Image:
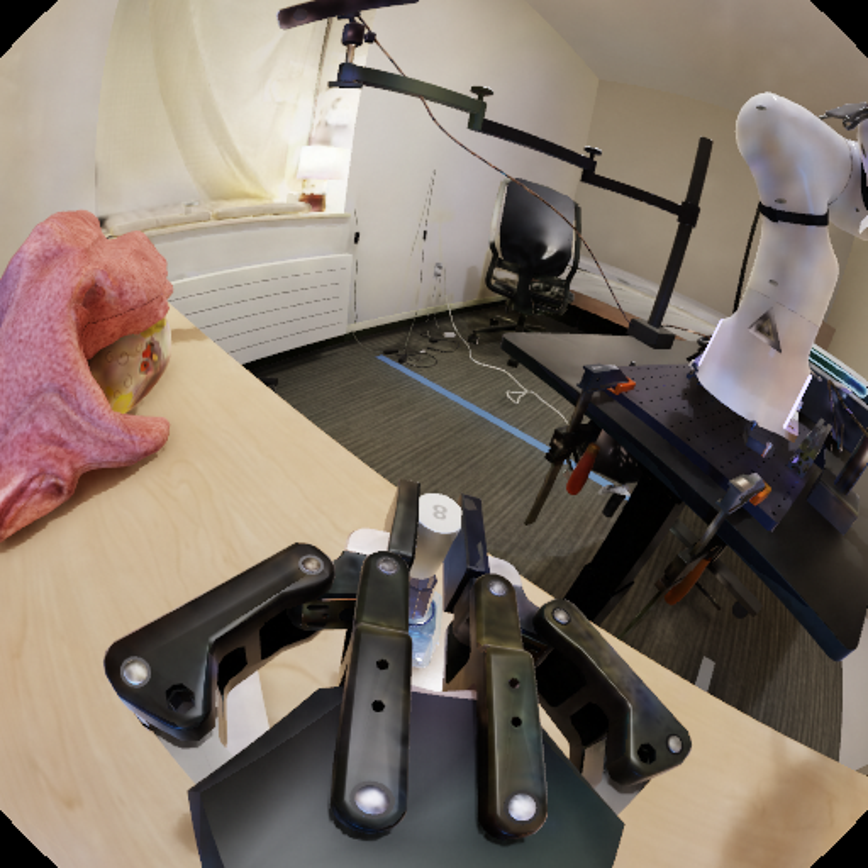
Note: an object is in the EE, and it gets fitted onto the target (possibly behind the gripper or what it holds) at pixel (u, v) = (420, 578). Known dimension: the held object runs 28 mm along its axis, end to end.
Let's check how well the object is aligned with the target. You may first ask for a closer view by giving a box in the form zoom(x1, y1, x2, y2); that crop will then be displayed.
zoom(320, 490, 490, 660)
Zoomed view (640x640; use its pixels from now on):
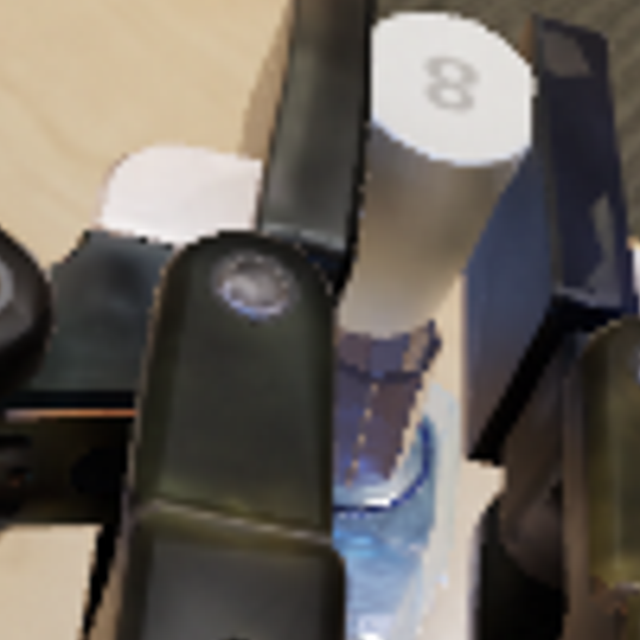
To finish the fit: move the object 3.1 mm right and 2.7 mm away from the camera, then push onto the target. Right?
No. Swing the object's rear end 9° left, pivoting on its leading end. Then make that move, and push it straight on.
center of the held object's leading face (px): (365, 259)
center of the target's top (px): (379, 334)
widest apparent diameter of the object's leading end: 182 px
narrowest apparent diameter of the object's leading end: 143 px
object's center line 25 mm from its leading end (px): (442, 102)
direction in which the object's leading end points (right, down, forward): [-0.30, 0.76, 0.58]
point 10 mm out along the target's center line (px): (392, 280)
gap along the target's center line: 16.1 mm
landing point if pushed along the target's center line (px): (346, 348)
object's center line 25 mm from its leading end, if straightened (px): (401, 87)
